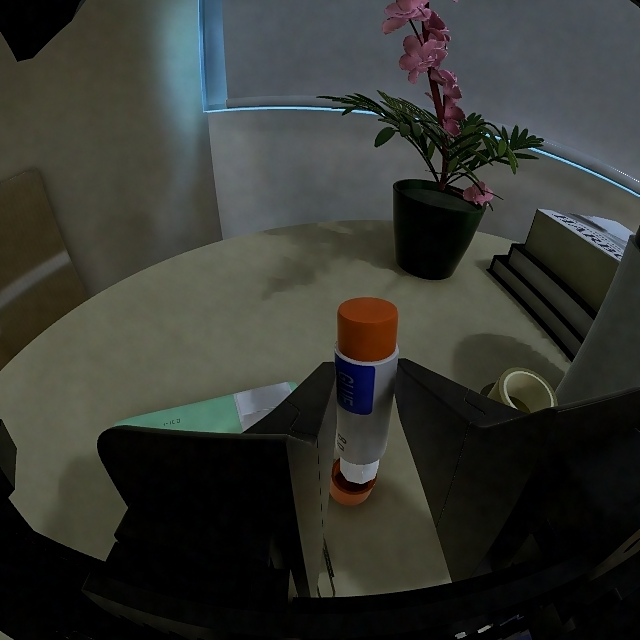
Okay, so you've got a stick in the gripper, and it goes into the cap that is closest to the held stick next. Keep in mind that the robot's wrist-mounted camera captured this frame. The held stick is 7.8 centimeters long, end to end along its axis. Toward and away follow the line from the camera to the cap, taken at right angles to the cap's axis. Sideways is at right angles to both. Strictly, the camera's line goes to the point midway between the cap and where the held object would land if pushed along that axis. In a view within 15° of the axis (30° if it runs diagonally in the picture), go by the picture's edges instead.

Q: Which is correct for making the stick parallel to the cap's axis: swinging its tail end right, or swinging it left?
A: right

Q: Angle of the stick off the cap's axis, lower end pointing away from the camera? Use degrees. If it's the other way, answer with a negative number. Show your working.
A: If it were straight, the stick would be seen about 24° from end-on
It's seen about 36° from end-on
Its tail end leans 36 - 24 = 12° farther from the camera, so its lower end points closer to the camera
Answer: -12

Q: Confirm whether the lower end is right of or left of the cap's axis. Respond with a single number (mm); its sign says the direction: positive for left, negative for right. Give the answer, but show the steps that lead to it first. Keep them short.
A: Lower end at [359, 468], cap at [354, 473]
Gap along the axis ≈ 6.4 mm
Pushed straight in, it lands at [357, 473]
Its miss has a component of 3.1 px right
Scale that way ≈ 2.16 px/mm
Offset = 3.1 / 2.16 = 1.4 mm
Answer: -1.4
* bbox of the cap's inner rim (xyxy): [334, 456, 373, 491]
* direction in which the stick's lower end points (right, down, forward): [0.04, 0.89, 0.46]
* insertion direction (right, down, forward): [-0.03, 0.76, 0.65]
